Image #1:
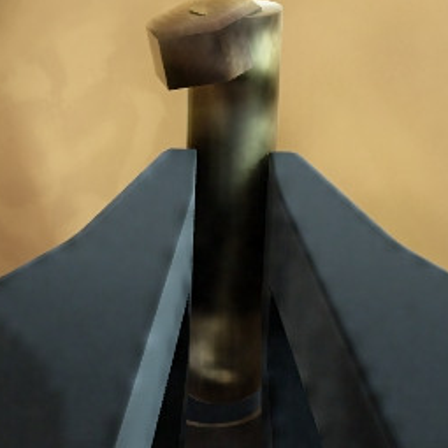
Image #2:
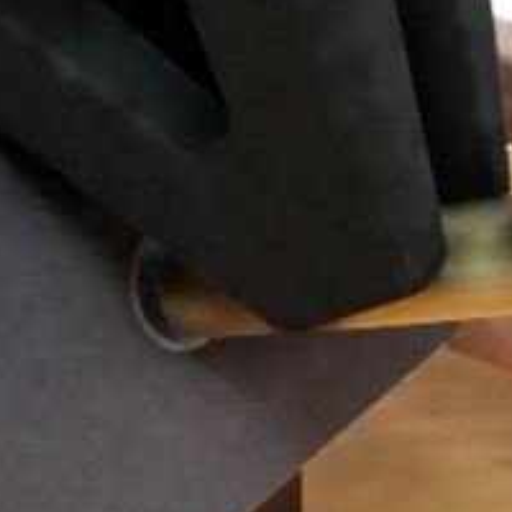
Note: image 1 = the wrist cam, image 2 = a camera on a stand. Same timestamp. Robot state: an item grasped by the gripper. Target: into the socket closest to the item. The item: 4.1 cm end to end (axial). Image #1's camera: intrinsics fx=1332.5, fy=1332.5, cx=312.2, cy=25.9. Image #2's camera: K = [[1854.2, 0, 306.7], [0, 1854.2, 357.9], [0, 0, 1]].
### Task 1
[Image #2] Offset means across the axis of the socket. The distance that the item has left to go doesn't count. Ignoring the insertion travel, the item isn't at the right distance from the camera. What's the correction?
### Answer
Move it farther from the camera.
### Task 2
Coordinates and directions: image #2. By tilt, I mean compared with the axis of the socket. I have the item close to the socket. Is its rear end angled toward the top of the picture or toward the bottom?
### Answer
Bottom
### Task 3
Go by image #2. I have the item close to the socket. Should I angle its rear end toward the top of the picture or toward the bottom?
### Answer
Top
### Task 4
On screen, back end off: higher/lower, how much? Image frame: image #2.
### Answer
Lower, 4°
